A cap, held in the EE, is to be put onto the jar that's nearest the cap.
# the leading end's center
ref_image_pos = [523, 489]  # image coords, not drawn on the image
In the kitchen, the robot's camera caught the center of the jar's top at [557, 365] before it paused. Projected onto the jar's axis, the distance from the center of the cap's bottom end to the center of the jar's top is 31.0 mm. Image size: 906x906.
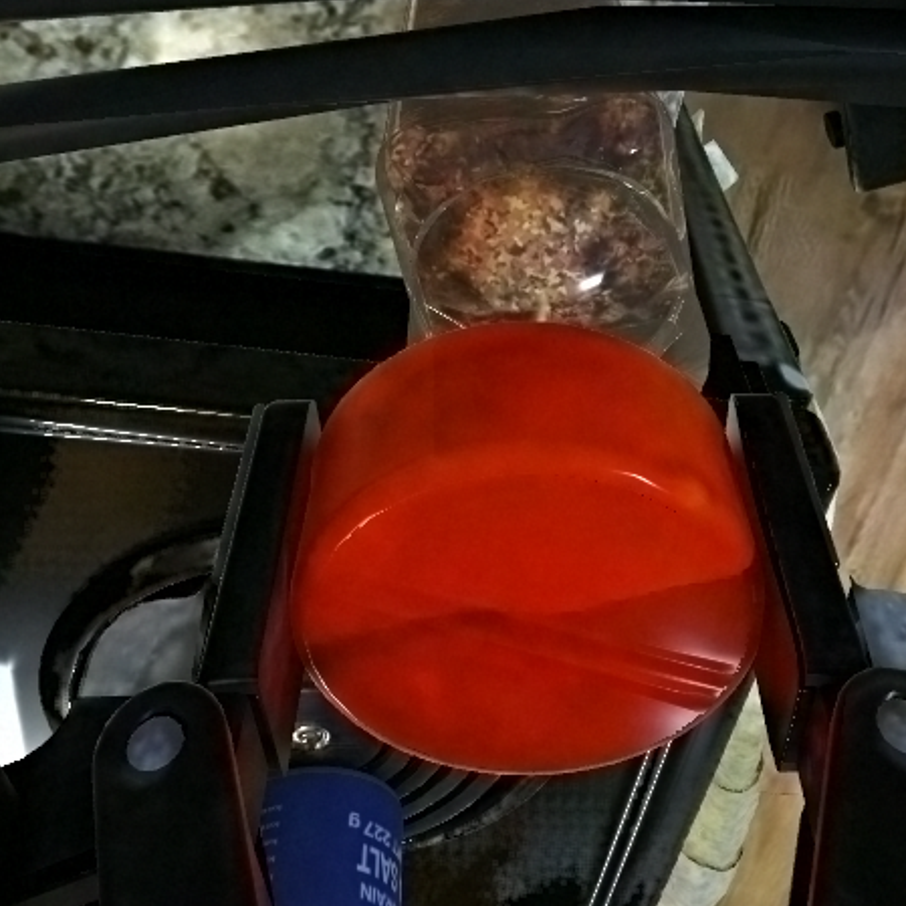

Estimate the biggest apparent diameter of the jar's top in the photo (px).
305
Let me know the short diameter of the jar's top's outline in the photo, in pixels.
239
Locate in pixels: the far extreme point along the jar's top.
[565, 477]
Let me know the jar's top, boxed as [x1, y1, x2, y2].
[406, 237, 710, 477]
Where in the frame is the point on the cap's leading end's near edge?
[507, 319]
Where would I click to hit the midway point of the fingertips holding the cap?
[519, 424]
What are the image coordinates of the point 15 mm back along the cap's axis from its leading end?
[526, 584]
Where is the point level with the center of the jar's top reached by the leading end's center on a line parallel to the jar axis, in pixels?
[515, 340]
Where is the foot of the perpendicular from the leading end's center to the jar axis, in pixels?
[573, 515]
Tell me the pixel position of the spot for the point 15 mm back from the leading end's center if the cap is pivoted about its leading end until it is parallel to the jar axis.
[528, 585]
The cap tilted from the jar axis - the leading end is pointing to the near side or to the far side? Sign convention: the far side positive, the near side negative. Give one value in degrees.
1
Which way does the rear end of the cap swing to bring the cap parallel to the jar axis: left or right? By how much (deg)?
1 deg right
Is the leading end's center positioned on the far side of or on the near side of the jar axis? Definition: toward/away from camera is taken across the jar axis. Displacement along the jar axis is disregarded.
Near side
